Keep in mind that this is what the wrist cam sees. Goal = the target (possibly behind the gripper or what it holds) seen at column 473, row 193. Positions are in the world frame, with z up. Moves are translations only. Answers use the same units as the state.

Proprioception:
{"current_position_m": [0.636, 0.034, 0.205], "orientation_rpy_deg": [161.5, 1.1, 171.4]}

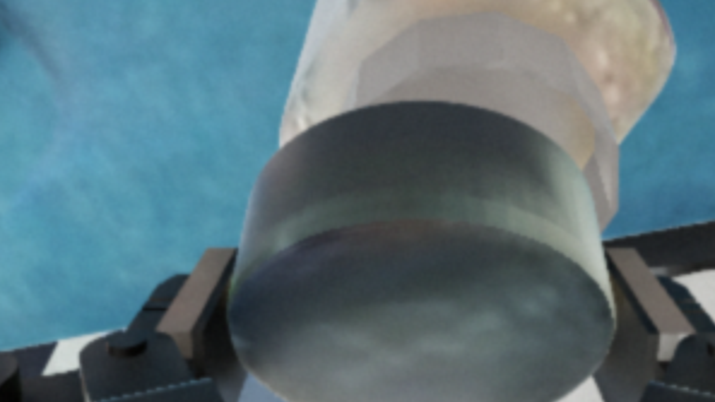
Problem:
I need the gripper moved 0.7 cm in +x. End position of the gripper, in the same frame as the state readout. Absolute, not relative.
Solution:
[0.643, 0.034, 0.205]

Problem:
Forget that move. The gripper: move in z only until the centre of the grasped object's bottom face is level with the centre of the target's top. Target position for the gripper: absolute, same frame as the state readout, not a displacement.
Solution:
[0.636, 0.034, 0.193]
